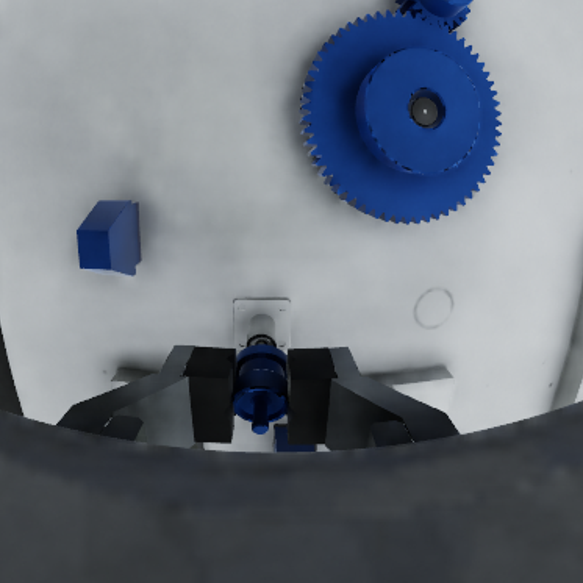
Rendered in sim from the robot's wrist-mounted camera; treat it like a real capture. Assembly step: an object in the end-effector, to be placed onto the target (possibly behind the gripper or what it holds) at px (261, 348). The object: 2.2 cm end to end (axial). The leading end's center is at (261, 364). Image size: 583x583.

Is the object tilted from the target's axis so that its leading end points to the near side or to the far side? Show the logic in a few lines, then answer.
Leading end at (261, 364)
20 mm back along its center line: (259, 422)
If it were straight, that would be at (260, 408)
The difference has a component of 15.0 px to the far side
At about 3.49 px/mm, that's 15.0 / 3.49 = 4.3 mm
Its rear end leans asin(4.3 / 20) = 12° that way, so its leading end points to the near side
Answer: near side
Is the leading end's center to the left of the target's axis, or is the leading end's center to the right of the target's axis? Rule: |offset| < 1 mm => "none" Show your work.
Leading end at (261, 364), target at (261, 348)
Gap along the axis ≈ 5.9 mm
Pushed straight on, it lands at (262, 353)
Its miss has a component of 1.0 px right
Scale that way ≈ 3.67 px/mm
Offset = 1.0 / 3.67 = 0.3 mm
Answer: none
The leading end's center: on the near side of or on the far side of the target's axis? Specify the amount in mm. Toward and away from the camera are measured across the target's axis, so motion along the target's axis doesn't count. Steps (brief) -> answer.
Leading end at (261, 364), target at (261, 348)
Gap along the axis ≈ 5.9 mm
Pushed straight on, it lands at (262, 353)
Its miss has a component of 5.3 px to the far side
Scale that way ≈ 3.16 px/mm
Offset = 5.3 / 3.16 = 1.7 mm
Answer: far side, 1.7 mm
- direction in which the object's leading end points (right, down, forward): [0.01, -0.30, 0.95]
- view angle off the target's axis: 27°
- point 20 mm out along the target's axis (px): (260, 388)
